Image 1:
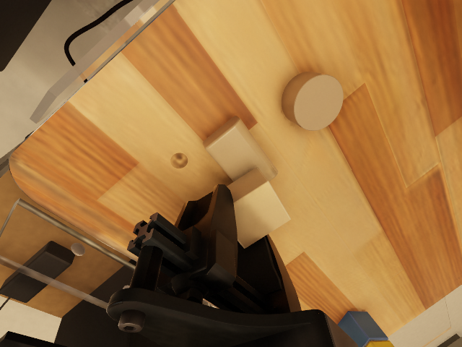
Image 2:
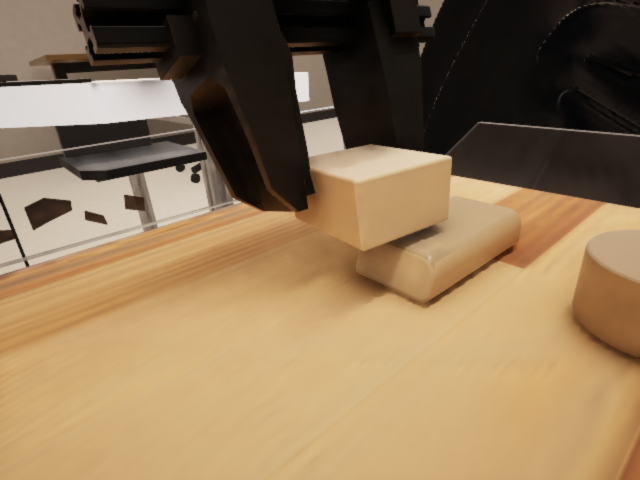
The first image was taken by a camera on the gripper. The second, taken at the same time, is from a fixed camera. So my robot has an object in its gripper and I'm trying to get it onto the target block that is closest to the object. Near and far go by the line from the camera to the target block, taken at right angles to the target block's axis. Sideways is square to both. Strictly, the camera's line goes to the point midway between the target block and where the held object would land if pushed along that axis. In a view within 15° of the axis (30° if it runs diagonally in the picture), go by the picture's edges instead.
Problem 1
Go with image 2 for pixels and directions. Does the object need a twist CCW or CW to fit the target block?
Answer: It needs a 6° twist CCW.

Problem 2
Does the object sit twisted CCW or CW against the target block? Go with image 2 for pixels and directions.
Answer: It sits twisted 6° CW.

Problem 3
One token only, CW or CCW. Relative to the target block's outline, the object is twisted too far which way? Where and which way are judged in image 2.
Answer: CW

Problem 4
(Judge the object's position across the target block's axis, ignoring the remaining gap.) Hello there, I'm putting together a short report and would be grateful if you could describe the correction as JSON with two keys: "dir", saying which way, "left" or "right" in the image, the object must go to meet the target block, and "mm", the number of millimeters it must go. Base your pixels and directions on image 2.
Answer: {"dir": "right", "mm": 19.6}

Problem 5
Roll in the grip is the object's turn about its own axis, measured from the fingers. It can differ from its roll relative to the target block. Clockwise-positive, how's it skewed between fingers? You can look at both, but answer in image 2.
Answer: +6°

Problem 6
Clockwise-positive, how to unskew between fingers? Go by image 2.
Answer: -6°

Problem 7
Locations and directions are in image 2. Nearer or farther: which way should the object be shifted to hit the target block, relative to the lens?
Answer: Farther

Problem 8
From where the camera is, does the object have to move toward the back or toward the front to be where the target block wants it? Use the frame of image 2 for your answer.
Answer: back
